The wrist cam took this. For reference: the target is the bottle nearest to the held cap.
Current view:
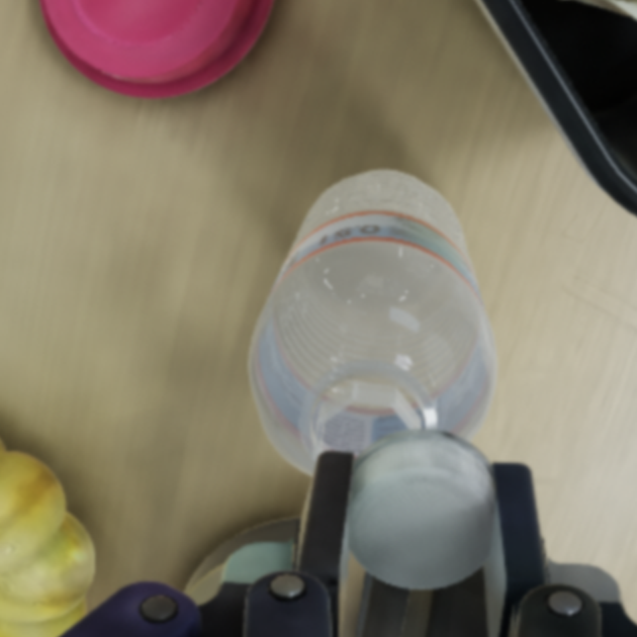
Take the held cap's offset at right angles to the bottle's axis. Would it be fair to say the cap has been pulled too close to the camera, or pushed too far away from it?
pulled
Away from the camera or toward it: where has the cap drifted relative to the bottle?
Toward it
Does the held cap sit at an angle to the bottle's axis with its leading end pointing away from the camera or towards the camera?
towards
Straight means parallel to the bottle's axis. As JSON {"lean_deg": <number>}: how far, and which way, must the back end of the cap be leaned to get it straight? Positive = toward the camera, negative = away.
{"lean_deg": 7}
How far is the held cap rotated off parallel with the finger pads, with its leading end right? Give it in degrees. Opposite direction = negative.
0
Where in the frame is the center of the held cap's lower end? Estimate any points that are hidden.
(421, 493)
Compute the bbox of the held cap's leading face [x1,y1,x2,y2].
[344, 427, 498, 554]
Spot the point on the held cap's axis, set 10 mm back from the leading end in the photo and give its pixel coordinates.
(421, 525)
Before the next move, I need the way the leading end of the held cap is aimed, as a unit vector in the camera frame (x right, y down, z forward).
[0.00, -0.40, 0.92]
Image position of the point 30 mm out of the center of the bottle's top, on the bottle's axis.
(361, 514)
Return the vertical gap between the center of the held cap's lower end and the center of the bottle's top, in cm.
2.5
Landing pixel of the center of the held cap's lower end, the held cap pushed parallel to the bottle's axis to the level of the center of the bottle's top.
(419, 439)
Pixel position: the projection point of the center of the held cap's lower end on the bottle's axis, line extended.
(362, 500)
